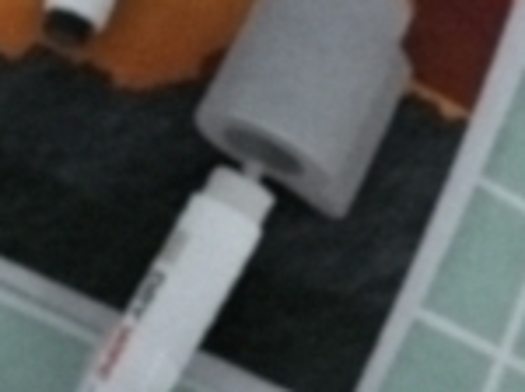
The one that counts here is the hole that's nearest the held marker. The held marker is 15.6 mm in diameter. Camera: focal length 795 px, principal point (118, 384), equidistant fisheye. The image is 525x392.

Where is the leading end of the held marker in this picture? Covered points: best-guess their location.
(258, 160)

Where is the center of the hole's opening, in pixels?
(262, 151)

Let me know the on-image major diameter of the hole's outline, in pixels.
93 px

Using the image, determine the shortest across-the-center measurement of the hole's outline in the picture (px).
26 px

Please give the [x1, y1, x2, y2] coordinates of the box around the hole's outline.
[221, 127, 304, 175]

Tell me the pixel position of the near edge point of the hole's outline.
(268, 139)

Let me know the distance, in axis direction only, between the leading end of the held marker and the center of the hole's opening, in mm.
2.0 mm

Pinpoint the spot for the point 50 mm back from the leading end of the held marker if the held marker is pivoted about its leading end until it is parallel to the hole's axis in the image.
(150, 373)

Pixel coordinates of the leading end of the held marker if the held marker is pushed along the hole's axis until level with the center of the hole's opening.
(262, 152)

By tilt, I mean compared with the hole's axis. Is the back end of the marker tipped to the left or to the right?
left

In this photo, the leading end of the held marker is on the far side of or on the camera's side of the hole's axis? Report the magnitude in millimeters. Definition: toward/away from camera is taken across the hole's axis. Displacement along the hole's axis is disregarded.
Can't tell exactly from this view: probably between 8.0 mm to the camera's side and 4.0 mm to the far side. A closer look or another angle would help.
